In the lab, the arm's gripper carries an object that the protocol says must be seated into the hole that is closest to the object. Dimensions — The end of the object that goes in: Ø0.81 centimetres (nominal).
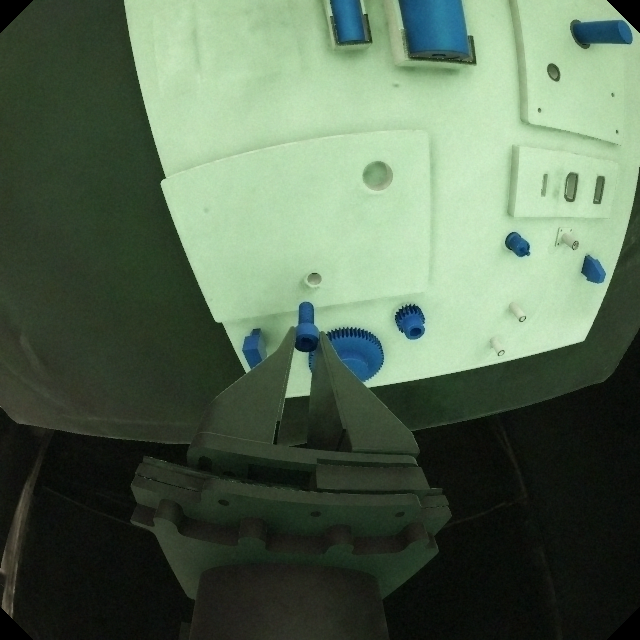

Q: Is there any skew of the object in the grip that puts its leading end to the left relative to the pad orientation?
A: yes
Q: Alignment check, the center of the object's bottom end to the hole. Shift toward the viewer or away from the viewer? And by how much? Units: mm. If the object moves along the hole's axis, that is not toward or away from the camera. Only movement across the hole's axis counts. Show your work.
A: Leading end at (306, 307), hole at (314, 279)
Gap along the axis ≈ 30.2 mm
Pushed straight in, it lands at (306, 278)
Its miss has a component of 0.4 px toward the viewer
Scale that way ≈ 1.37 px/mm
Offset = 0.4 / 1.37 = 0.3 mm
=> 0.3 mm away
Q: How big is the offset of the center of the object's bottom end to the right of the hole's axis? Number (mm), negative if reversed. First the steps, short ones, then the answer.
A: Leading end at (306, 307), hole at (314, 279)
Gap along the axis ≈ 30.2 mm
Pushed straight in, it lands at (306, 278)
Its miss has a component of 8.1 px to the left
Scale that way ≈ 1.6 px/mm
Offset = 8.1 / 1.6 = 5.1 mm
=> -5.1
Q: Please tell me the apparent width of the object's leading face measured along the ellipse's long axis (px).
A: 15
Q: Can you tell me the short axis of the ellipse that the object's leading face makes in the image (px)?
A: 12
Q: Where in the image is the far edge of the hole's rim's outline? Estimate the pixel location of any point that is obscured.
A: (314, 285)
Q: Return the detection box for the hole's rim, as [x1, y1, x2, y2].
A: [307, 273, 321, 285]
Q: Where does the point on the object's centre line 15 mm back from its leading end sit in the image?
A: (306, 325)
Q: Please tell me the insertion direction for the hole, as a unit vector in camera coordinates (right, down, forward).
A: [-0.03, -0.63, 0.78]
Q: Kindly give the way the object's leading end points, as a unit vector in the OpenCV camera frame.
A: [-0.04, -0.63, 0.77]
